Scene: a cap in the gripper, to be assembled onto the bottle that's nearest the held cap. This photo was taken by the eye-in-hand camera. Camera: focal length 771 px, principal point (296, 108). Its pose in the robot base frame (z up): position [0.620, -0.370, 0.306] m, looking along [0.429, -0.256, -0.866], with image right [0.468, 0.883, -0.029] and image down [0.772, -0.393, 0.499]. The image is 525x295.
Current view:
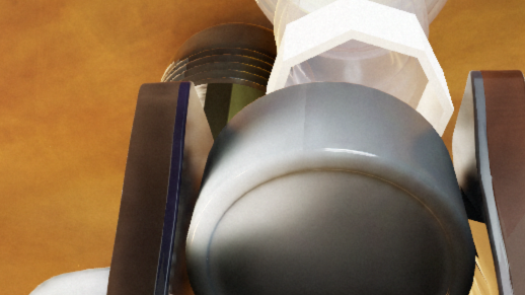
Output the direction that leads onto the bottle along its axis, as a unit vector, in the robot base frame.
[0.00, 0.00, -1.00]
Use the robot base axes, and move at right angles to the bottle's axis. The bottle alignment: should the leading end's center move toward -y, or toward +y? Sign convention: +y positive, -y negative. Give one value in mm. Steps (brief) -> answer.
Move to the right ≈ 4.6 mm, along [0.41, 0.91, 0.00]
Move further from the camera ≈ -1.8 mm, along [0.91, -0.41, 0.00]
y: 4.6 × 0.91 + -1.8 × -0.41 = 4.9 mm
Answer: 4.9
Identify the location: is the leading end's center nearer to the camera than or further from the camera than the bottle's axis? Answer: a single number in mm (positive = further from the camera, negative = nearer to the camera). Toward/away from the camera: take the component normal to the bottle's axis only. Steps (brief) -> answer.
Leading end at (328, 188), bottle at (356, 116)
Gap along the axis ≈ 16.6 mm
Pushed straight on, it lands at (327, 127)
Its miss has a component of 9.5 px further from the camera
Scale that way ≈ 5.43 px/mm
Offset = 9.5 / 5.43 = 1.7 mm
Answer: 1.7
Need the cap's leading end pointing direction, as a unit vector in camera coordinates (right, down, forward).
[0.03, -0.50, 0.87]
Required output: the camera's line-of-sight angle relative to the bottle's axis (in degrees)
31
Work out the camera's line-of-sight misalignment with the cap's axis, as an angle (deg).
36
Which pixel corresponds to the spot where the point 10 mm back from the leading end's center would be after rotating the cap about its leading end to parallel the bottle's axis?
(329, 234)
